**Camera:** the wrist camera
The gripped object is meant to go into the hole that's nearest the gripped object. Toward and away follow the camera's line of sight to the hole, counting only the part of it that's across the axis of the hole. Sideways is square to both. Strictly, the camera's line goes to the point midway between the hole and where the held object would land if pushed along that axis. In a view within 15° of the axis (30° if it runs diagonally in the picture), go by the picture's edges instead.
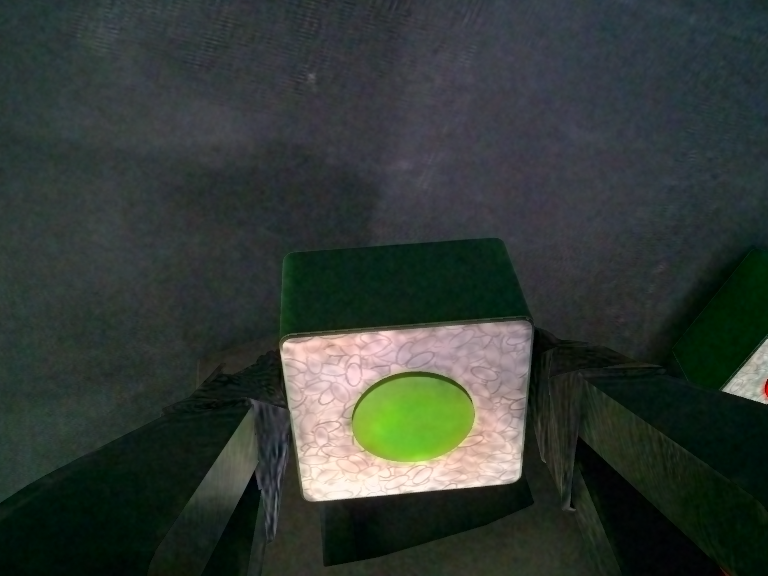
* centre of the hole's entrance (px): (417, 482)
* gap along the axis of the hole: 13.8 mm
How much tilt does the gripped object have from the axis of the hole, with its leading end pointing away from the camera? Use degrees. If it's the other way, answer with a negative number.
0
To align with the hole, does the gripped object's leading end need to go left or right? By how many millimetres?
left, 1.2 mm
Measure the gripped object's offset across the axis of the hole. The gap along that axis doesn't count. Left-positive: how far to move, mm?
1.2 mm
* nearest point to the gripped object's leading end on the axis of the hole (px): (395, 441)
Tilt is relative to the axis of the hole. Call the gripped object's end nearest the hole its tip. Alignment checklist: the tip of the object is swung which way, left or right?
left
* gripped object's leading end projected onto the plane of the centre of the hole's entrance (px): (427, 487)
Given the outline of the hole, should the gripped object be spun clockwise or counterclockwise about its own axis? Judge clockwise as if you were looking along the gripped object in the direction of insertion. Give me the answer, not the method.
counterclockwise
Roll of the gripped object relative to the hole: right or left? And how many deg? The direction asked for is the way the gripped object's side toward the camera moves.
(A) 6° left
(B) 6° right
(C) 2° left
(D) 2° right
C
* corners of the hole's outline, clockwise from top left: (314, 459), (502, 400), (536, 510), (324, 573)
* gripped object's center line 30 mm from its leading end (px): (401, 317)
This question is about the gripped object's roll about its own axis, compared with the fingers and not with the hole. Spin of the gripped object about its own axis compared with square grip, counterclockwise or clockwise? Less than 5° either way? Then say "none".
none
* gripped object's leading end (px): (405, 446)
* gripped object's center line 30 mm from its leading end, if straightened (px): (349, 339)
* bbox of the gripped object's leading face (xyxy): [301, 395, 520, 504]
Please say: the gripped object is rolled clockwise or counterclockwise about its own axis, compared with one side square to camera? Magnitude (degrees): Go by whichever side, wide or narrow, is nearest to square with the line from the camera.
counterclockwise, 4°
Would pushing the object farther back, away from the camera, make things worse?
No
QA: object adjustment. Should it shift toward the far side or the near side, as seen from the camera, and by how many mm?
Far side, 2.1 mm
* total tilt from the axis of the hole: 17°
